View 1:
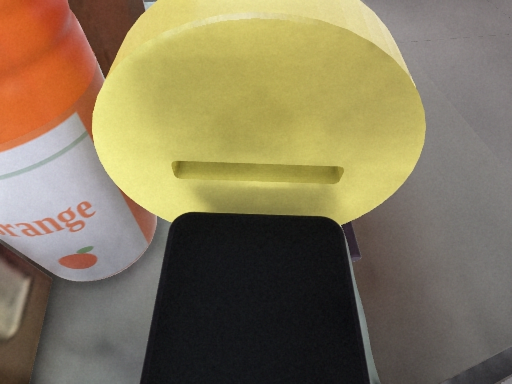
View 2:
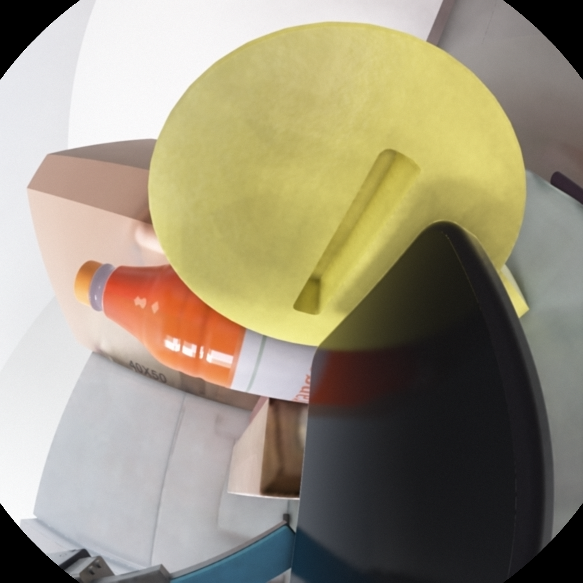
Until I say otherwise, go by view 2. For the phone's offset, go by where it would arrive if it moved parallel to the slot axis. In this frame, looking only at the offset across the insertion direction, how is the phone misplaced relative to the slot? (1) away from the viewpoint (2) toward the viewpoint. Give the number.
1

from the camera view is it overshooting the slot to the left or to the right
to the right
